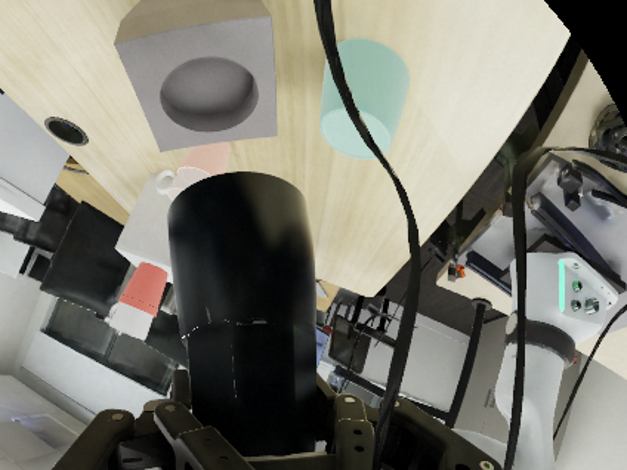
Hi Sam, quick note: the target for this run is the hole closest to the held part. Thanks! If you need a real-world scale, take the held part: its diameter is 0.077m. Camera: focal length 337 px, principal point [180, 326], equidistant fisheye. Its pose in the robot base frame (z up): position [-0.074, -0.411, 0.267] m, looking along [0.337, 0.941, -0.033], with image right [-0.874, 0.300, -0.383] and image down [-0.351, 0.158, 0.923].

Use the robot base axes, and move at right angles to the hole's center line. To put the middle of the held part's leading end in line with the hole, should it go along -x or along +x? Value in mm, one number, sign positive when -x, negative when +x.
-7
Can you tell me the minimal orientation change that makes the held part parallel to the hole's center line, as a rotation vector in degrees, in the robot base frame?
[0, -1, 0]
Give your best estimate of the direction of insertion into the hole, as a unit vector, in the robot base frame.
[0.45, 0.11, -0.89]
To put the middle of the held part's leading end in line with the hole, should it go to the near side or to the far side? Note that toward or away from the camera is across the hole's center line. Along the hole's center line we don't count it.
Far side
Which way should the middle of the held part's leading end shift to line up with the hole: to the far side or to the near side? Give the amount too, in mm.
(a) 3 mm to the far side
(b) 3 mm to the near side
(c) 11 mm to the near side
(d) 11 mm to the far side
d
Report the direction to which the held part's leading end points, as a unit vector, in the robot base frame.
[0.44, 0.11, -0.89]
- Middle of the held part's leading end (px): [238, 217]
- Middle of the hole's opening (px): [209, 97]
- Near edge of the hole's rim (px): [202, 57]
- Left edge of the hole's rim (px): [161, 104]
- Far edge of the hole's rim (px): [215, 131]
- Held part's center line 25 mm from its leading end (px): [242, 257]
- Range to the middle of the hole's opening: 28.9 cm
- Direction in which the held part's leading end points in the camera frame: [-0.01, -0.96, 0.28]
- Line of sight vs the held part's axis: 56°
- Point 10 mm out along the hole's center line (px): [210, 104]
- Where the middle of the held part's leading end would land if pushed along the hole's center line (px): [217, 85]
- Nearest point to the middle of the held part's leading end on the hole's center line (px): [225, 229]
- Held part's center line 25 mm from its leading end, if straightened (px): [243, 257]
